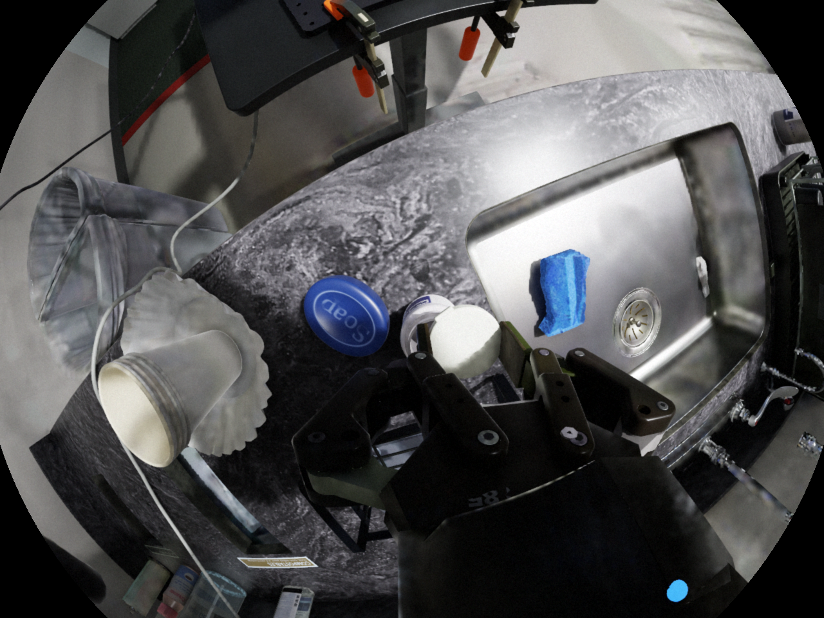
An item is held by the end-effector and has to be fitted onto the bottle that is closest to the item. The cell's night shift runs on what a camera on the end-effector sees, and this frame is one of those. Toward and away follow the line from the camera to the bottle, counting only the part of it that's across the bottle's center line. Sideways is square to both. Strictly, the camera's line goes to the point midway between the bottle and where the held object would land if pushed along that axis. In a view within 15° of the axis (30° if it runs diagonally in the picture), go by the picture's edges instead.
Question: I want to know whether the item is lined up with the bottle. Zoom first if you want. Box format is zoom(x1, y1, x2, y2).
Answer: zoom(370, 220, 570, 420)
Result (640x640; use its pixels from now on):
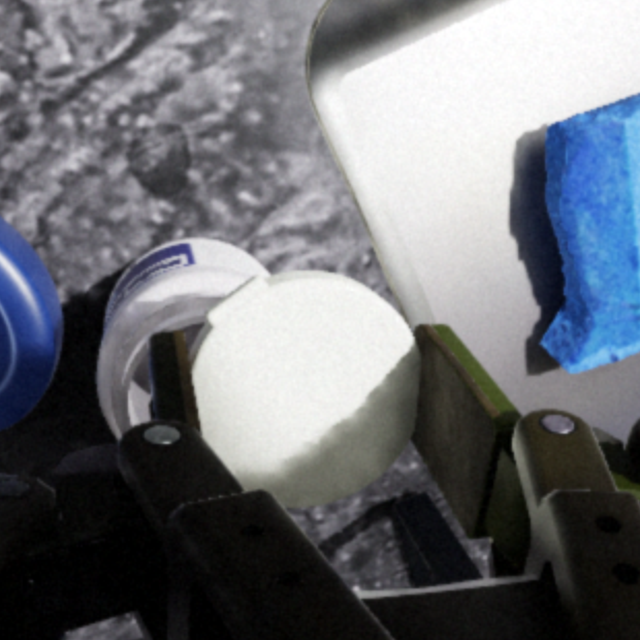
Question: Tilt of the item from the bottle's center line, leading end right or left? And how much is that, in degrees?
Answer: 1 degree left
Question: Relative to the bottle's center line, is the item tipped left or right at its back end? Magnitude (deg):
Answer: 1 degree right
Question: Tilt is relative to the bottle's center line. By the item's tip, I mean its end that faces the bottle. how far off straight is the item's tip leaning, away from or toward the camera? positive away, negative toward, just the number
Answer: -3°
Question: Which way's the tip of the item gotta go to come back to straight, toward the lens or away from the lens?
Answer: Away
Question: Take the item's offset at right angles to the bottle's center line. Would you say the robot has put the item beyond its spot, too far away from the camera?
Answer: No
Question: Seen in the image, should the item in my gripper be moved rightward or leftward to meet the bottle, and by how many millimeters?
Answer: Leftward, 17.4 mm
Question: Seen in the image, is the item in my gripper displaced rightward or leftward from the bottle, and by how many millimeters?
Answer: Rightward, 17.4 mm
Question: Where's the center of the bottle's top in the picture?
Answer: [211, 402]
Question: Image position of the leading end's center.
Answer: [300, 384]
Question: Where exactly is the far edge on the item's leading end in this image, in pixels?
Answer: [333, 482]
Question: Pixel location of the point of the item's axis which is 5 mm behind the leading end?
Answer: [305, 394]
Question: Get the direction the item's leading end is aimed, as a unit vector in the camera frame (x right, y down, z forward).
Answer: [-0.03, -0.25, 0.97]
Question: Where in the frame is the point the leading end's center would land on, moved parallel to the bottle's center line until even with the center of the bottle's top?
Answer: [284, 354]
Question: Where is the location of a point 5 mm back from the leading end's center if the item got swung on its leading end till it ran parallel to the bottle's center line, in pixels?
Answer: [305, 393]
